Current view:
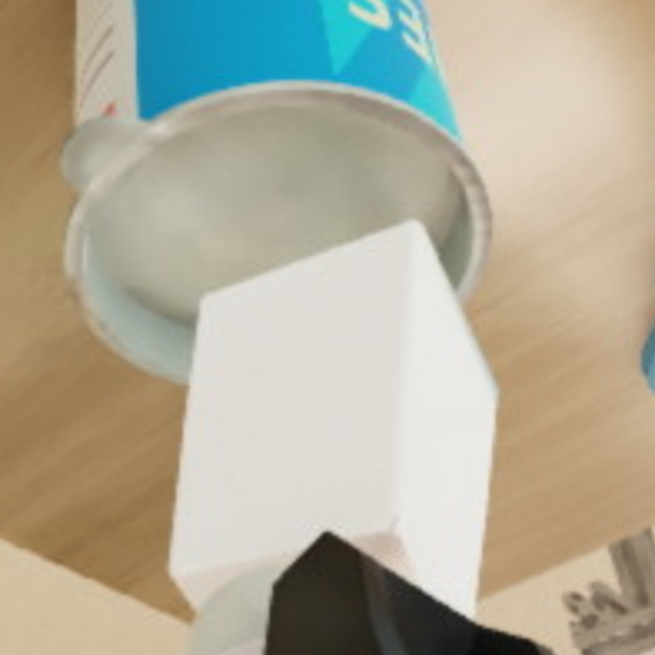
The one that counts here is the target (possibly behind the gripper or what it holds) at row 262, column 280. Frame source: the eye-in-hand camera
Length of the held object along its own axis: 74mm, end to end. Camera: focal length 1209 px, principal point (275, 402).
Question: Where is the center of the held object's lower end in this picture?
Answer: (345, 343)

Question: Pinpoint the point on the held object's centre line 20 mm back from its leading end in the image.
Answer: (338, 424)

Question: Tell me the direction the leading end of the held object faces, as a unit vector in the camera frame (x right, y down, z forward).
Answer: [0.10, -0.60, 0.80]

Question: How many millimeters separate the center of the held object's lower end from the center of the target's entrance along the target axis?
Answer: 15.2 mm

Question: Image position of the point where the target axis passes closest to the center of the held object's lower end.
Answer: (289, 335)

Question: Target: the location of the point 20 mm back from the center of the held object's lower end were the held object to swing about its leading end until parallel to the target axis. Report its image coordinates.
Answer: (363, 451)

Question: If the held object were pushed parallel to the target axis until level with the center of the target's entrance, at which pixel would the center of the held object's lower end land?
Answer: (334, 270)

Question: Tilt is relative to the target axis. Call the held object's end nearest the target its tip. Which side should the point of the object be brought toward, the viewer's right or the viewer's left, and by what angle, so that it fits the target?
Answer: The viewer's left, 8.5°

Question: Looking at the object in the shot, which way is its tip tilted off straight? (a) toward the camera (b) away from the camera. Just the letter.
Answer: b

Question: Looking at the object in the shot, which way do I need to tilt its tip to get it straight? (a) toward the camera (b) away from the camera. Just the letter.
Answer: a

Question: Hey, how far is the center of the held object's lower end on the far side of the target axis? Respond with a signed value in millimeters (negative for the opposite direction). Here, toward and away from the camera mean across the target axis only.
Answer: 3.6

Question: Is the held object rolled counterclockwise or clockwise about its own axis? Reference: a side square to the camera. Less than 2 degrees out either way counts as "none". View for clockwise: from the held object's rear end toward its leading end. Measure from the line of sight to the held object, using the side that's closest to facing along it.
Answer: Counterclockwise
